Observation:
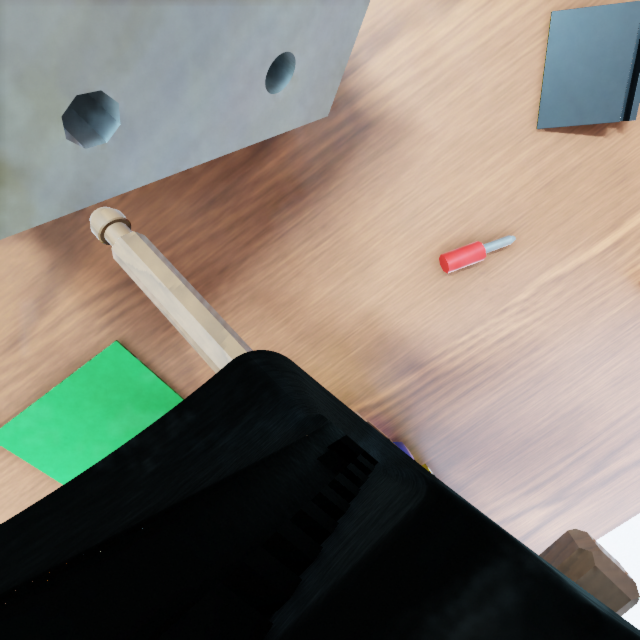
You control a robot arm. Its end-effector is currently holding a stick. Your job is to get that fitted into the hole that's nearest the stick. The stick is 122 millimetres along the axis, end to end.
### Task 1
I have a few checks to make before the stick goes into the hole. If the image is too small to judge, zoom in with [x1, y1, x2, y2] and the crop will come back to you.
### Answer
[0, 0, 300, 300]
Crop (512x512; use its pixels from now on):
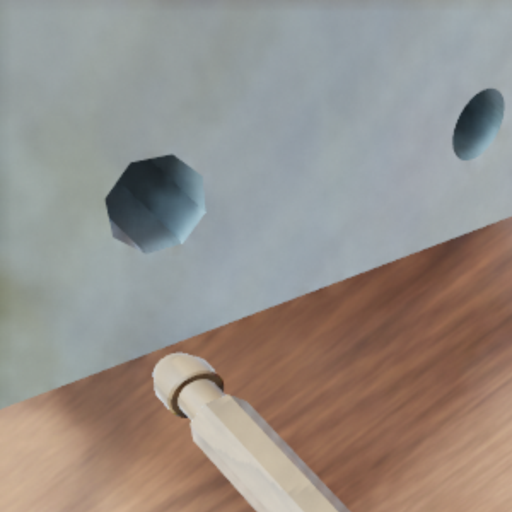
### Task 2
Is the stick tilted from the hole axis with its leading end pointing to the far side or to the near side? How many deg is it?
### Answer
6° to the far side
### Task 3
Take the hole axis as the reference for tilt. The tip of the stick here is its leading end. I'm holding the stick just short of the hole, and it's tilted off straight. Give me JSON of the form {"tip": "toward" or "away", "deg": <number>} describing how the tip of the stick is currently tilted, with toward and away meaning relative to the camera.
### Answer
{"tip": "away", "deg": 6}
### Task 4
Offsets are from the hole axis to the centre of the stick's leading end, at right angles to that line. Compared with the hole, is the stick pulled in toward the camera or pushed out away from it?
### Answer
Pushed out
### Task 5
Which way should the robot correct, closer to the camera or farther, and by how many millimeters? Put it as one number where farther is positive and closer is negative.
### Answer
-4.3 mm
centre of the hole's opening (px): (158, 206)
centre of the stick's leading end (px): (173, 369)
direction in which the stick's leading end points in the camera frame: [-0.69, -0.68, 0.25]
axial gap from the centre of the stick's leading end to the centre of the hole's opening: 17.1 mm
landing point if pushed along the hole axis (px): (97, 291)
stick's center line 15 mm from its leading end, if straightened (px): (243, 440)
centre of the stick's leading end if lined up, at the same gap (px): (238, 283)
